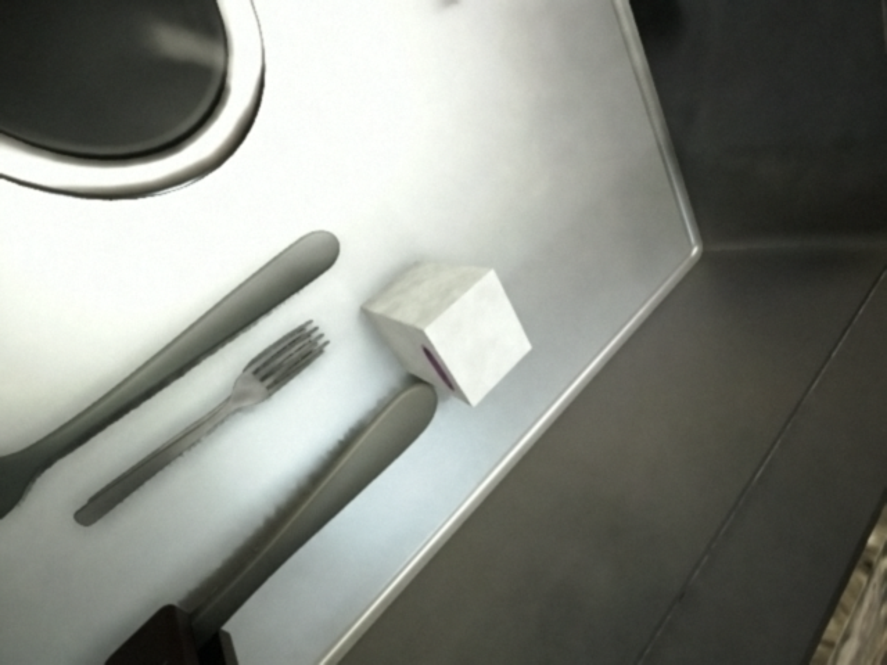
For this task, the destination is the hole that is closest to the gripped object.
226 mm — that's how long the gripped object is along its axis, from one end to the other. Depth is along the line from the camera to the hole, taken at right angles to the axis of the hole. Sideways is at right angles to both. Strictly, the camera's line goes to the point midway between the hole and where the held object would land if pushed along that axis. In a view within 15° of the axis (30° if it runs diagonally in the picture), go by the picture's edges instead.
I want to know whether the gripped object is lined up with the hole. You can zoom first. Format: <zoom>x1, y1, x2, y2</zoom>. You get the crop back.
<zoom>240, 250, 510, 520</zoom>
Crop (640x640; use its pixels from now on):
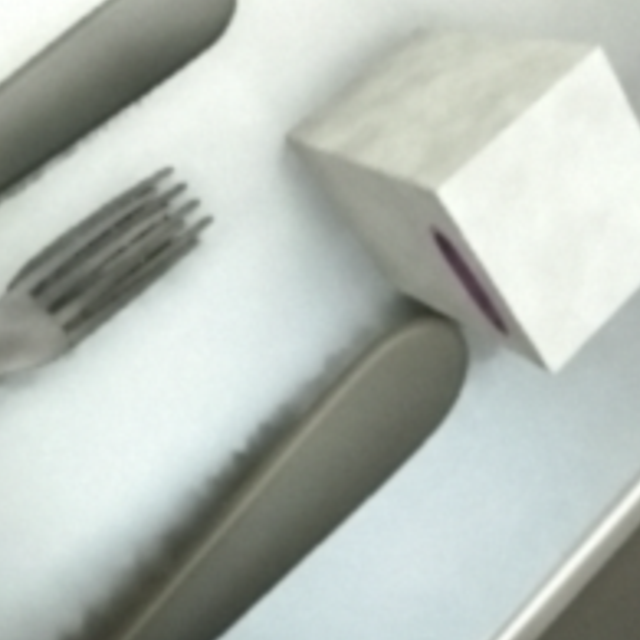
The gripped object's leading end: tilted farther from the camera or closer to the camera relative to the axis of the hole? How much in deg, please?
closer, 1°
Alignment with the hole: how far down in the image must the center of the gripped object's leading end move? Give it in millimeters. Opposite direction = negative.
-4.5
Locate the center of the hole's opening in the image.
[469, 282]
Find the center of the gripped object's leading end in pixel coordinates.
[459, 330]
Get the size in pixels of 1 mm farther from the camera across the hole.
1.6
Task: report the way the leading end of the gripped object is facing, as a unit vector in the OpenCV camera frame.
[0.69, -0.65, 0.31]
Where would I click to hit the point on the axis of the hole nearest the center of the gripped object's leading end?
[439, 310]
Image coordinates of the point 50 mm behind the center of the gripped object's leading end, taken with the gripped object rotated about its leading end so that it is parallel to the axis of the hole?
[207, 572]
